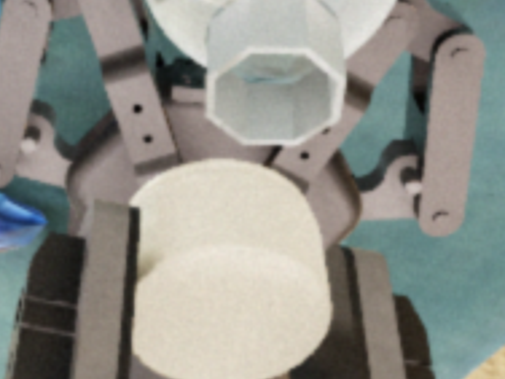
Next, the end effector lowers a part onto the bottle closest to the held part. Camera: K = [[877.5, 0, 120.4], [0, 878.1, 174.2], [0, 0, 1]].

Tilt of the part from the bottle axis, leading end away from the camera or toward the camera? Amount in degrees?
Away, 9 degrees
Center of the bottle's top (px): [273, 99]
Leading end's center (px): [215, 232]
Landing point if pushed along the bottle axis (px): [219, 101]

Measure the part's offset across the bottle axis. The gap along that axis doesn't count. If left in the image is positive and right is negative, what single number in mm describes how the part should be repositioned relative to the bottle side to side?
-9.6 mm

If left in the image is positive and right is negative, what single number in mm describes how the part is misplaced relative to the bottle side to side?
+9.6 mm
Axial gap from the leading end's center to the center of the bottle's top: 29.2 mm
